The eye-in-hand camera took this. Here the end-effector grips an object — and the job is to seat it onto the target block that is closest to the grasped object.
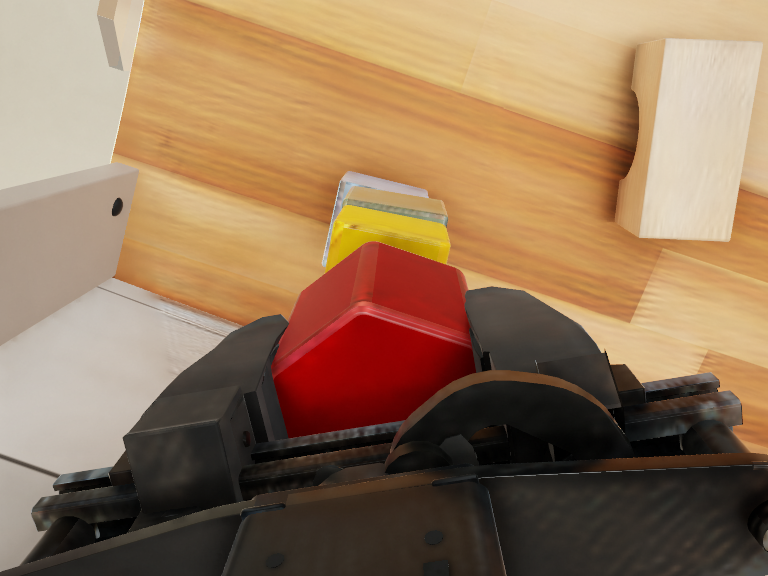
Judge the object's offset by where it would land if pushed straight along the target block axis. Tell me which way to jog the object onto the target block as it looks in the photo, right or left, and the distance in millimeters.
Left, 2.8 millimeters

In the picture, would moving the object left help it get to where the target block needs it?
Yes

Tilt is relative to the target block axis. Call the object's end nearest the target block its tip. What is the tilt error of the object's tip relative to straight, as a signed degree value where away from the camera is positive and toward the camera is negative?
-3°

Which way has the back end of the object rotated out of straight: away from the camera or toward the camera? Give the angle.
Away from the camera, 3°

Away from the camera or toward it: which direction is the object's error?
Away from the camera.

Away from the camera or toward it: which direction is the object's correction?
Toward the camera.
